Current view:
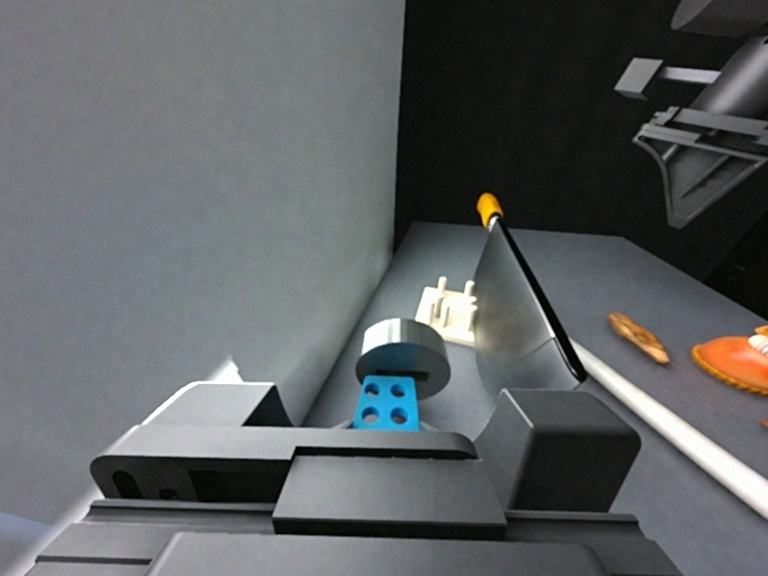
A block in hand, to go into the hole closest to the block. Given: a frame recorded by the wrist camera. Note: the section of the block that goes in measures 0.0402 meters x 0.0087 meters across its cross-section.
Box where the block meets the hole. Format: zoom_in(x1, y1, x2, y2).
zoom_in(330, 300, 490, 460)
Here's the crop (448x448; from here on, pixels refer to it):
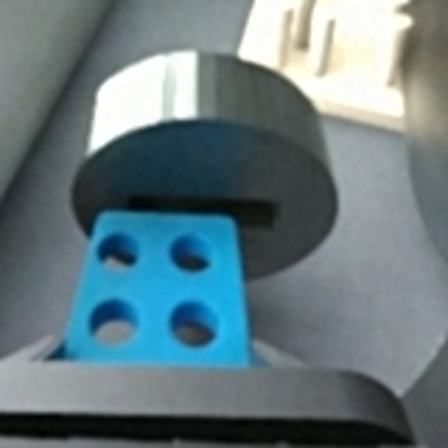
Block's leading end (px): (165, 223)
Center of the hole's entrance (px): (202, 212)
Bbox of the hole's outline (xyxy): [125, 194, 282, 229]
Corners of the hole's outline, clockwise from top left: (125, 194), (282, 201), (278, 229), (127, 222)
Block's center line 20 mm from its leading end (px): (162, 285)
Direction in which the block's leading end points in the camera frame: [0.06, -0.42, 0.90]
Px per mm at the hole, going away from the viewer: 2.1
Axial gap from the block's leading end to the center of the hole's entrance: 4.4 mm
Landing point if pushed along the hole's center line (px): (166, 209)
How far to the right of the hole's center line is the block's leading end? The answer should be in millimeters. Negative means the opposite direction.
-10.6
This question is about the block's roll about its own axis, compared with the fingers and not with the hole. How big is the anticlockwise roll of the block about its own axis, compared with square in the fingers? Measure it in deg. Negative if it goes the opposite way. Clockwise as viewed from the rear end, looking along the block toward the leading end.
2
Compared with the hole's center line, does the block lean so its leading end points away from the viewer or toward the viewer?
Away
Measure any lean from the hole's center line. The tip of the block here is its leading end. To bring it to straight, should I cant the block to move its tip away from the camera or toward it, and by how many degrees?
Tip toward the camera, 8°
